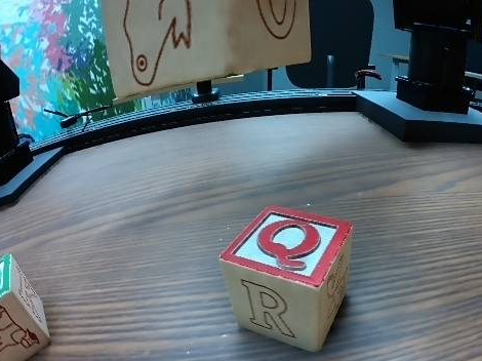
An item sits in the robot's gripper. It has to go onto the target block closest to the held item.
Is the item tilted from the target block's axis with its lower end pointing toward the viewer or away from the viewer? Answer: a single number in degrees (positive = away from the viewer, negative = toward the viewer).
-2

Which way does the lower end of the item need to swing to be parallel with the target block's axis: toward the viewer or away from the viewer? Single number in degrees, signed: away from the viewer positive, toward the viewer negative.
2

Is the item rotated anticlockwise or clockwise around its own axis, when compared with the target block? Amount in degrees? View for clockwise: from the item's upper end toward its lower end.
anticlockwise, 1 deg

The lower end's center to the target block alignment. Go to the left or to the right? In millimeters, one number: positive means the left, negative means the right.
-13.8

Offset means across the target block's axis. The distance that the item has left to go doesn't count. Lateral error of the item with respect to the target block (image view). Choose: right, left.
Left

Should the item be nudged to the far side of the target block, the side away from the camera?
Yes

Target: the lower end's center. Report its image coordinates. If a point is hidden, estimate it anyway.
(215,74)

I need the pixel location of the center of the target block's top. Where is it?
(288,238)

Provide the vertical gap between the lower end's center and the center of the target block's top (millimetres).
46.3 mm

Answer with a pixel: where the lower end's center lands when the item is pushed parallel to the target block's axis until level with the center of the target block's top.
(240,255)
